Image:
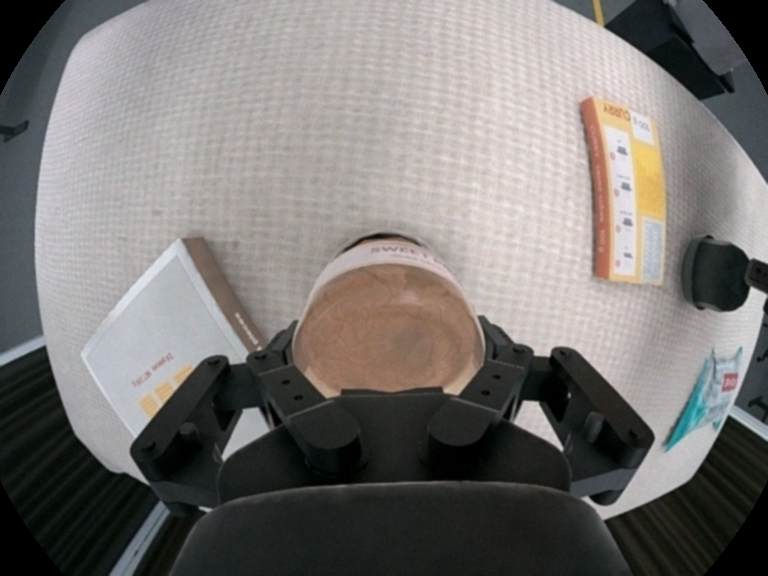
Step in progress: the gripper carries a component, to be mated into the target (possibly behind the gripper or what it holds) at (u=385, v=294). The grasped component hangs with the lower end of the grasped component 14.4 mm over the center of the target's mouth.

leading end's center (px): (387, 299)
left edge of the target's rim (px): (325, 294)
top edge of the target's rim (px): (385, 232)
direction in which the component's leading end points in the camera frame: [0.00, -0.46, 0.89]
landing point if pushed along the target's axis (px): (387, 294)
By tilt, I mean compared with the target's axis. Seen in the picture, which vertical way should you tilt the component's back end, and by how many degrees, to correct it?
Up, 16°
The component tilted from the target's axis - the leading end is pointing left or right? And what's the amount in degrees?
0 deg
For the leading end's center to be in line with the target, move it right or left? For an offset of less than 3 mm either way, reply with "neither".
neither
